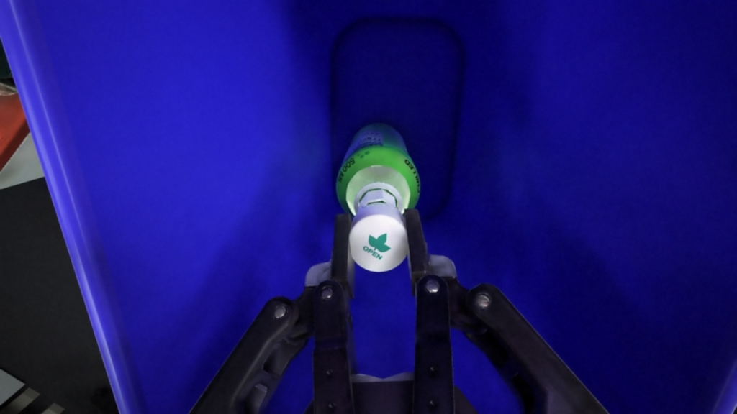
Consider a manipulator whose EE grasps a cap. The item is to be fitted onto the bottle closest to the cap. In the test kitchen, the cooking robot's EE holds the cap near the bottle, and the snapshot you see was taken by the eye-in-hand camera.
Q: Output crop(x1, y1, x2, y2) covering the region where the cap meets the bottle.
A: crop(310, 160, 420, 270)
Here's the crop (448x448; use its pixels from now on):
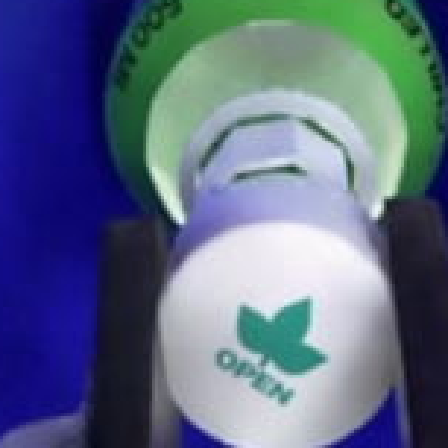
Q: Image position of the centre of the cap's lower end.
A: (279, 280)
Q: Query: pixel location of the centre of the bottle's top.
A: (276, 231)
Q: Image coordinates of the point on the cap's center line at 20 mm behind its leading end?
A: (277, 339)
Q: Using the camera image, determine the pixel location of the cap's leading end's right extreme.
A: (393, 280)
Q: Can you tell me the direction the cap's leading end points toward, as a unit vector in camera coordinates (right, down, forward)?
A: [0.05, -0.28, 0.96]
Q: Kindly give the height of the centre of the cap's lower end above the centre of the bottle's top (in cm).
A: 2.02 cm
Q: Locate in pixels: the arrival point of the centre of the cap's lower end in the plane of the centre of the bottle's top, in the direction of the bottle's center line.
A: (278, 220)
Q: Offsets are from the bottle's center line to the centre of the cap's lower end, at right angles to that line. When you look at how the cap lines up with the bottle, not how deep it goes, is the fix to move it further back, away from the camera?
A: Yes
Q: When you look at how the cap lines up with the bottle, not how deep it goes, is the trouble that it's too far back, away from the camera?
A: No
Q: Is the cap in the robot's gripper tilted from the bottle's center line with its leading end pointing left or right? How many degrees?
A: right, 1 degree
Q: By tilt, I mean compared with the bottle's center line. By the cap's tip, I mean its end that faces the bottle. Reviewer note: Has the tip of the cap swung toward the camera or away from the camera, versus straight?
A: The tip has swung 6° away from the camera.
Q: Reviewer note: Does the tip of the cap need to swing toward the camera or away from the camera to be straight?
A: The tip needs to swing 6° toward the camera.
